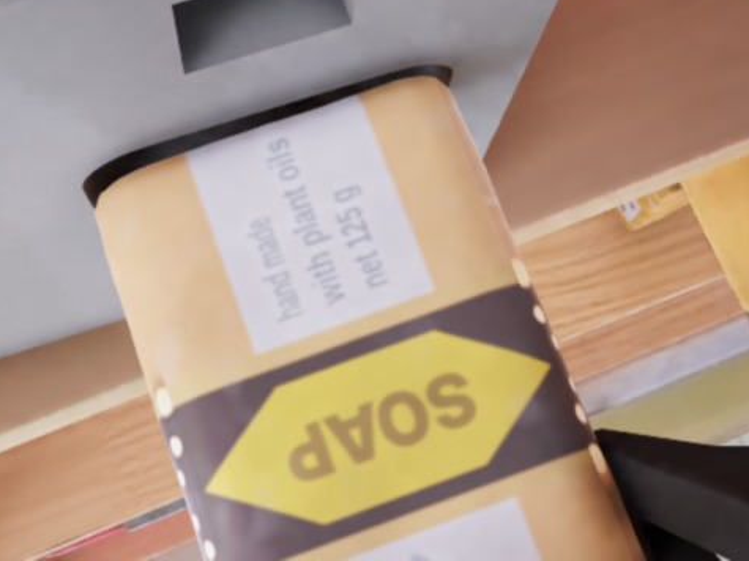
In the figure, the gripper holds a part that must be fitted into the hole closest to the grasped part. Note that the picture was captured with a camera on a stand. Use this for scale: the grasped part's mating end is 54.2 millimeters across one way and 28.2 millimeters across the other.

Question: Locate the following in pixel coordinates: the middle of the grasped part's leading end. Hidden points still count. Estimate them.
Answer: [267, 141]

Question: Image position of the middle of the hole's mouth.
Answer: [270, 142]

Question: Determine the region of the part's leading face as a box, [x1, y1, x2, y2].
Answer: [90, 55, 433, 218]

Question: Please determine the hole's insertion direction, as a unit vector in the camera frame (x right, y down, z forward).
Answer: [-0.31, -0.91, 0.26]

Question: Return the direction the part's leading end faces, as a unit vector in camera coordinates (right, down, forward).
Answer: [-0.34, -0.91, 0.25]

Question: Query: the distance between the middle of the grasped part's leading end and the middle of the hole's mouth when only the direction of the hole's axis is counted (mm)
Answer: 1.4

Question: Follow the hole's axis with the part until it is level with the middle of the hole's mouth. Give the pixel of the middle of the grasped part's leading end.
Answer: [264, 132]

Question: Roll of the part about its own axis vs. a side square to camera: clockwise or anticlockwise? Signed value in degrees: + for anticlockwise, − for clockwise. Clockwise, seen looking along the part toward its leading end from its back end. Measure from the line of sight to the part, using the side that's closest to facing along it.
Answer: -3

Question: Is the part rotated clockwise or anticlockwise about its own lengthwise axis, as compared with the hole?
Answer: anticlockwise

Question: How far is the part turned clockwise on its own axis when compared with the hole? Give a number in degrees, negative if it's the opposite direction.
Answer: -3

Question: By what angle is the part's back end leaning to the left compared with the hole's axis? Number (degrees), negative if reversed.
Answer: -2

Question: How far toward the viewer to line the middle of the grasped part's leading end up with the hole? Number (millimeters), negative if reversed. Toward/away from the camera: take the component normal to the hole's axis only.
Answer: -5.5
